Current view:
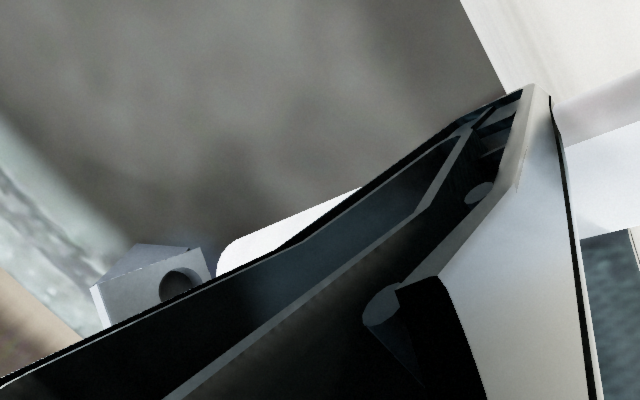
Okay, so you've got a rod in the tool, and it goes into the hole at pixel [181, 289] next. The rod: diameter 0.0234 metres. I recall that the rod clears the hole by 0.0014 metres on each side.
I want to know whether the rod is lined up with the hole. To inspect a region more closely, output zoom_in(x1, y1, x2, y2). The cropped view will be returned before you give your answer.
zoom_in(70, 130, 340, 400)
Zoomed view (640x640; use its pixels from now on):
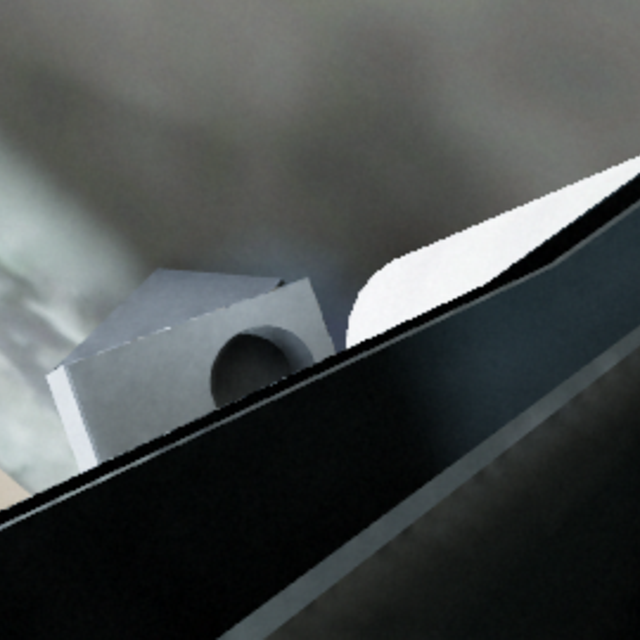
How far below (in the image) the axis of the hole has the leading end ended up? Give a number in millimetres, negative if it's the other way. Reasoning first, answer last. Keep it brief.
Leading end at (434, 345), hole at (264, 378)
Gap along the axis ≈ 147.6 mm
Pushed straight in, it lands at (192, 399)
Its miss has a component of 23.4 px toward the bottom of the picture
Scale that way ≈ 4.18 px/mm
Offset = 23.4 / 4.18 = 5.6 mm
Answer: 5.6
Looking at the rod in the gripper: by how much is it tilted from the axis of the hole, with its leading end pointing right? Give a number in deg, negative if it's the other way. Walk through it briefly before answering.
Leading end at (434, 345)
10 mm back along its center line: (471, 333)
If it were straight, that would be at (468, 338)
The difference has a component of 3.0 px right
At about 7.79 px/mm, that's 3.0 / 7.79 = 0.4 mm
Its rear end leans asin(0.4 / 10) = 2° that way, so its leading end points left
Answer: -2
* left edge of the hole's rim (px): (209, 376)
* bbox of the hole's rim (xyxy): [209, 325, 317, 433]
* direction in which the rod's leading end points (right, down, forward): [-0.55, 0.28, 0.79]
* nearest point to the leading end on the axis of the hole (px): (552, 310)
